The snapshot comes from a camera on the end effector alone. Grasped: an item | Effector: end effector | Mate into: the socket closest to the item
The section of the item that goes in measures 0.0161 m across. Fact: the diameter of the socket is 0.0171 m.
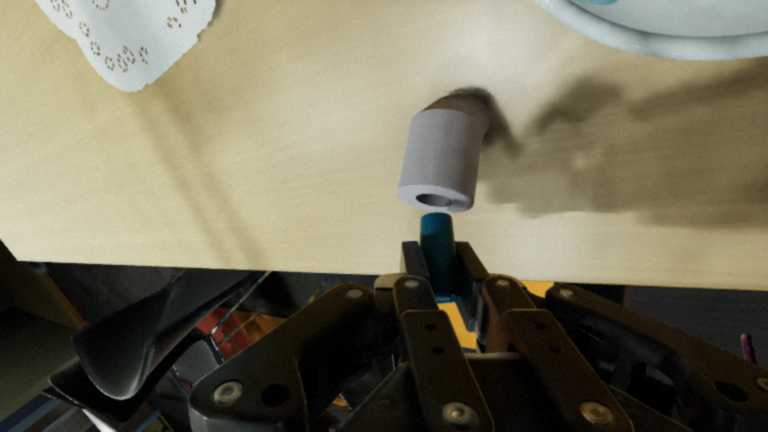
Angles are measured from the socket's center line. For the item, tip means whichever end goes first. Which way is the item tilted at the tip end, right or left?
Left
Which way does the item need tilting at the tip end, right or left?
Right
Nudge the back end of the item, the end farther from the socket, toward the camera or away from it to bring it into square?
Away from it
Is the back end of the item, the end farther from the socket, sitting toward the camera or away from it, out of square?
Toward the camera
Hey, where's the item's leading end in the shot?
[436, 218]
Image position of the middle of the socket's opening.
[434, 200]
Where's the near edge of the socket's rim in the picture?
[435, 194]
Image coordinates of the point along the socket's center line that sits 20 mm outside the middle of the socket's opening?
[427, 243]
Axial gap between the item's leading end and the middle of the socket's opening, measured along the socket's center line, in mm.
9.2 mm
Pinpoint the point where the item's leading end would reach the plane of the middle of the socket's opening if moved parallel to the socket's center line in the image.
[439, 198]
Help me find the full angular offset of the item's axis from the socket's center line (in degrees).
12.8°
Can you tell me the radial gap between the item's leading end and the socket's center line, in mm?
4.3 mm
